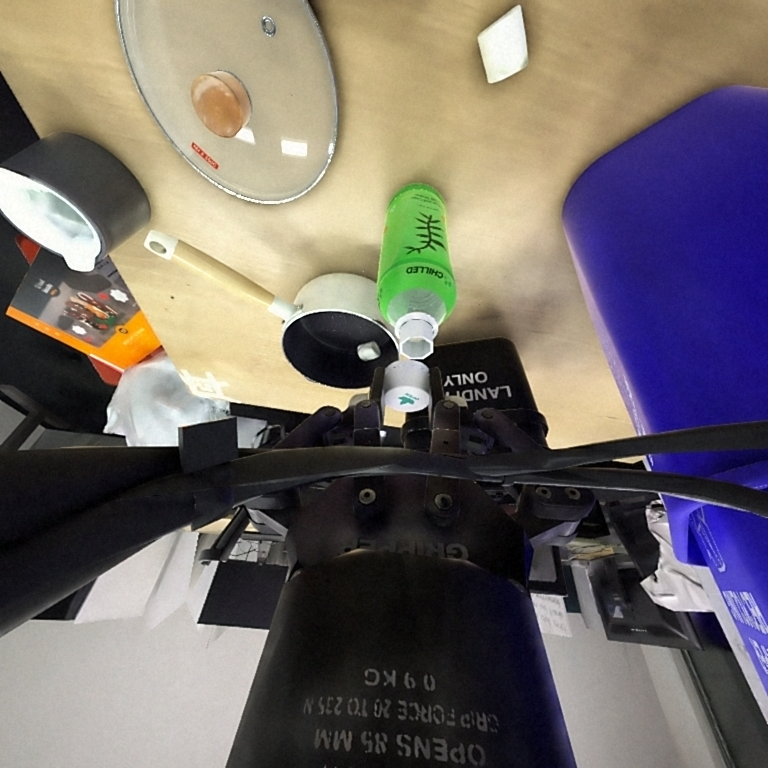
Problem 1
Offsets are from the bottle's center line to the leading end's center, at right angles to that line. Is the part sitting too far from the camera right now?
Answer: No

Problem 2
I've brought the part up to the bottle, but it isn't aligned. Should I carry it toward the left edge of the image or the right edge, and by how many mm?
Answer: The right edge, 6.0 mm
